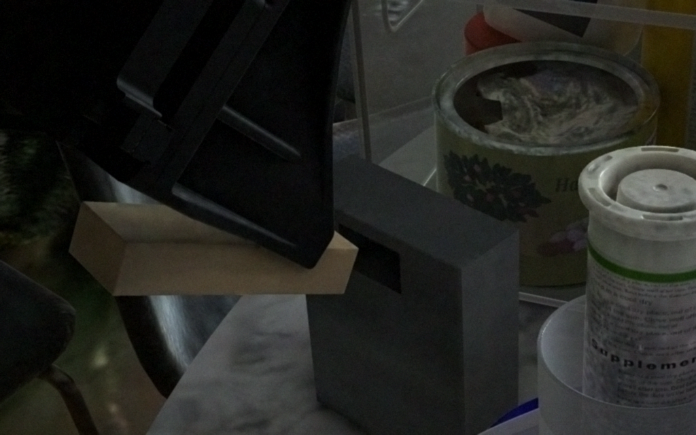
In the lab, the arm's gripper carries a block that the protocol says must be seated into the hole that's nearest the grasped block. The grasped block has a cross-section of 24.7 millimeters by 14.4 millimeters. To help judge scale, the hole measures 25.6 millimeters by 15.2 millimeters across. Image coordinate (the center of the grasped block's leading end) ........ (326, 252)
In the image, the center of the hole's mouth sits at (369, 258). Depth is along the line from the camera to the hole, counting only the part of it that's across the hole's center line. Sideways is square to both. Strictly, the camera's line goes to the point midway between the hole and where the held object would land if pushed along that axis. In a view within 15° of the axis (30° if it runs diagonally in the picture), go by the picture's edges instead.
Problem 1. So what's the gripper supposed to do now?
Swing the block's tail end 24.5° toward the bottom of the picture and 13.2° away from the viewer, pivoting on its leading end. Roll it 2.6° anticlockwise, as seen from its tail end. Move the block 8 mm toward the bottom of the picture and 13 mm away from the viewer. Then push it straight in.
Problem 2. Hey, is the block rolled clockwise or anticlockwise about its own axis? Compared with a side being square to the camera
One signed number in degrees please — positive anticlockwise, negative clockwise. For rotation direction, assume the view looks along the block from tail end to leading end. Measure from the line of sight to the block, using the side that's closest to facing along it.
-25.4
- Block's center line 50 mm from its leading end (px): (180, 249)
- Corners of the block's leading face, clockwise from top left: (309, 211), (359, 248), (344, 294), (294, 255)
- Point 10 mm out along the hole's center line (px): (346, 273)
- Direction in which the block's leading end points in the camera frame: [0.75, 0.03, 0.66]
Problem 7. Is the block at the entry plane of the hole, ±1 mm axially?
No
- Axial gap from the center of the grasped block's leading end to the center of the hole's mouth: 20 mm
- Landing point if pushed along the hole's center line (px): (375, 221)
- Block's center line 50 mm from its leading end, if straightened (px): (191, 336)
